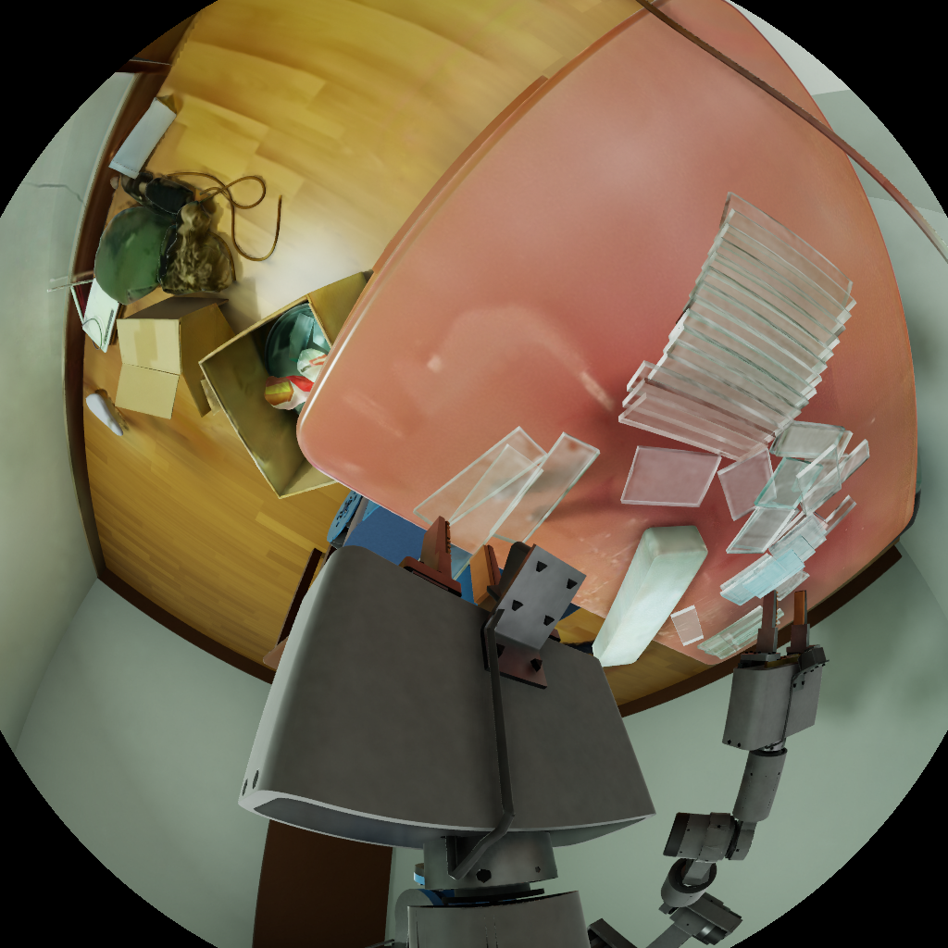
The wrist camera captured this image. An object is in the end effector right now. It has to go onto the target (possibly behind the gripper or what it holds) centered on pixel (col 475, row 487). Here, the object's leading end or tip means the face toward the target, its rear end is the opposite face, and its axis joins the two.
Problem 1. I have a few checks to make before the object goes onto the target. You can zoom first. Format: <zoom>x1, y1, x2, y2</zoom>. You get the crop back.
<zoom>380, 340, 620, 580</zoom>
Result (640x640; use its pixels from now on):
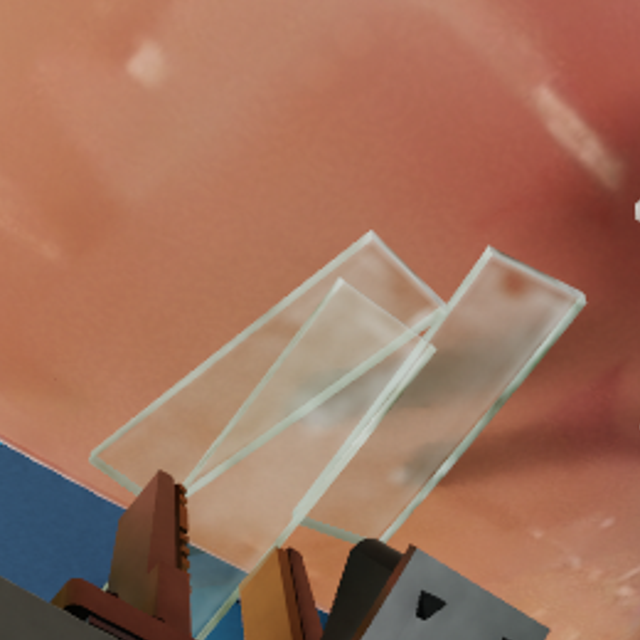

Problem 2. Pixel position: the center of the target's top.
[255, 393]

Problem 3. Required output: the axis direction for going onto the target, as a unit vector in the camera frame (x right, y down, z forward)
[0.03, -0.61, 0.79]

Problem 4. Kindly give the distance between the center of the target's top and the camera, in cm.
22.5 cm

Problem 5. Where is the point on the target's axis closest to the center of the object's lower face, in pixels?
[253, 454]

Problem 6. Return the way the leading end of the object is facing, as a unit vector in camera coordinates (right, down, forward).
[-0.16, -0.33, 0.93]

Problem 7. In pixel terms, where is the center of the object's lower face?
[255, 480]

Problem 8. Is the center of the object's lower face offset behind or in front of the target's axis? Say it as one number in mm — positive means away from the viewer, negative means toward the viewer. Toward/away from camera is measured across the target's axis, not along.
+7.9

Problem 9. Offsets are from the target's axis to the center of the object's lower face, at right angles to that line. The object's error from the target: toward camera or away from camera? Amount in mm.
Away from camera, 7.9 mm.

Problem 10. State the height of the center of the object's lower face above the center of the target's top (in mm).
20.2 mm

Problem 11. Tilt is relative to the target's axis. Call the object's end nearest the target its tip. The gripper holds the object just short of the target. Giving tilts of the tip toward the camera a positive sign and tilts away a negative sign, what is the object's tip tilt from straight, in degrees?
-19°

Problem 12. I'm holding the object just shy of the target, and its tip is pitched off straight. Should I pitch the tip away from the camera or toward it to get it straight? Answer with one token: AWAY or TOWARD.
TOWARD

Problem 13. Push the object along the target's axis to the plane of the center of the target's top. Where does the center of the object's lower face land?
[258, 419]

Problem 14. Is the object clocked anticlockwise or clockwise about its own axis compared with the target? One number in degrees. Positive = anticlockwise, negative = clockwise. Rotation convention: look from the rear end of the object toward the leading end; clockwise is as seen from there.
+7

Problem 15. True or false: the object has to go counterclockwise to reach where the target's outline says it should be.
False.

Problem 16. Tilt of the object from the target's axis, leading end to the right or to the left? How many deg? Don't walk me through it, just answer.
left, 11°
